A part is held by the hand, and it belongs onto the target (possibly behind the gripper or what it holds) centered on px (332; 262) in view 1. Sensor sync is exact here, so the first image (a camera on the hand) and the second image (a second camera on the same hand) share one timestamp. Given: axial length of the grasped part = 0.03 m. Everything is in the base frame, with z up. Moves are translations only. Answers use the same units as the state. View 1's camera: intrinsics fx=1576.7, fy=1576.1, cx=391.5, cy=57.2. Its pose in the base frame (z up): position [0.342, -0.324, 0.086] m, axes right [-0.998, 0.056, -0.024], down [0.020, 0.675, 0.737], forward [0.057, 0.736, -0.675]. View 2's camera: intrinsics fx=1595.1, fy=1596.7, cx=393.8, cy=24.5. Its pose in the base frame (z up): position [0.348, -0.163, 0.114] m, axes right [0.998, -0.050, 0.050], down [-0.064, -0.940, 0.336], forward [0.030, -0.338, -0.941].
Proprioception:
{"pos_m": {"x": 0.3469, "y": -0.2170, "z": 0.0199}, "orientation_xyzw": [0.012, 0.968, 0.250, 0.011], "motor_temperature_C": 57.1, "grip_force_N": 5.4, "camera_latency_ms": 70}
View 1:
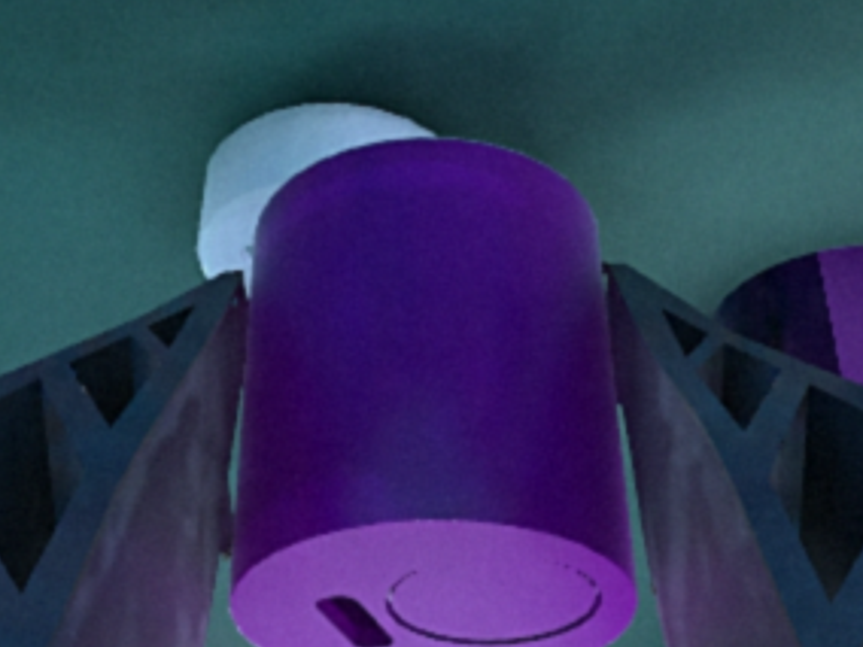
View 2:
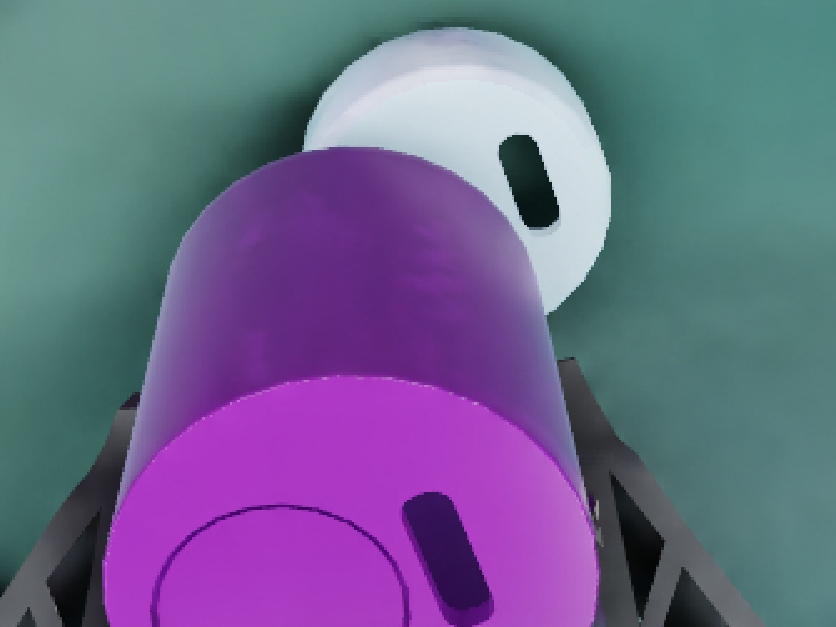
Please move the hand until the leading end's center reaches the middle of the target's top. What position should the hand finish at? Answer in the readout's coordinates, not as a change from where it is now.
{"x": 0.3551, "y": -0.2105, "z": 0.0169}

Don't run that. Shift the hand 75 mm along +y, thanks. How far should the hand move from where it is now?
{"x": 0.0000, "y": 0.0750, "z": 0.0000}
